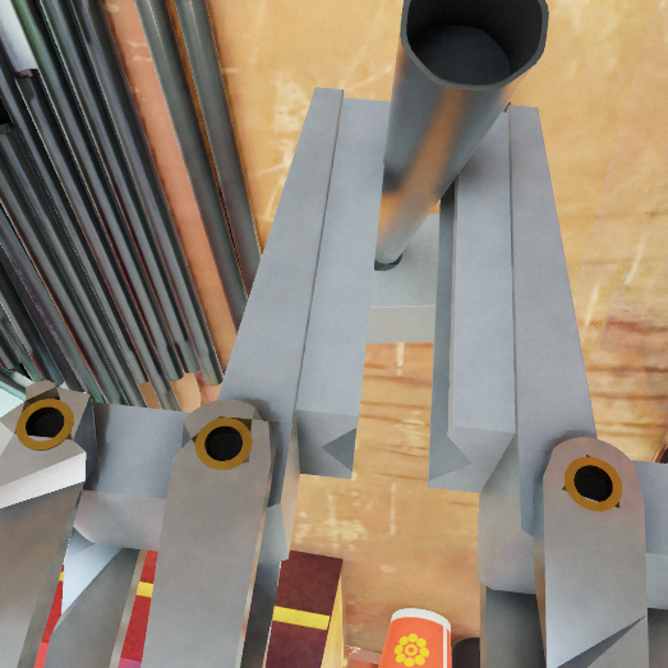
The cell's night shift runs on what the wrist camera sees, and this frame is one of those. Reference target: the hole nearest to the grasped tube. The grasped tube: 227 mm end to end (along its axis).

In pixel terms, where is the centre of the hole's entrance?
(382, 253)
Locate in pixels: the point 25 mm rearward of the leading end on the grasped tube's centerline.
(387, 245)
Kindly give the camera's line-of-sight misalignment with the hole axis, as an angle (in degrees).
27.9
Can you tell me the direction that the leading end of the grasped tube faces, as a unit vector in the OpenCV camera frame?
[0.04, -0.07, 1.00]
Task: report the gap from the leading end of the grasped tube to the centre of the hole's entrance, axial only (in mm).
2.2
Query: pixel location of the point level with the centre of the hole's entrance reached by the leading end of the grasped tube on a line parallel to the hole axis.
(386, 253)
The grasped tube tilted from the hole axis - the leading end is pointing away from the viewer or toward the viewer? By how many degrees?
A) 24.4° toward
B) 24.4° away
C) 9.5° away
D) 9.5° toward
B
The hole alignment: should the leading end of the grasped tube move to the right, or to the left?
Left
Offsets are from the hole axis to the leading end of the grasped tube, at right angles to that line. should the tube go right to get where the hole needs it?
no
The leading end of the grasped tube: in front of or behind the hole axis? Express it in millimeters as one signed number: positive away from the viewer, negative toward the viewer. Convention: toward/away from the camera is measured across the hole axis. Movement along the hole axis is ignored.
-0.8
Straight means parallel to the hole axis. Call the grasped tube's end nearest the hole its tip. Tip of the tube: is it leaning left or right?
Left.
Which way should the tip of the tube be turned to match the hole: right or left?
Right
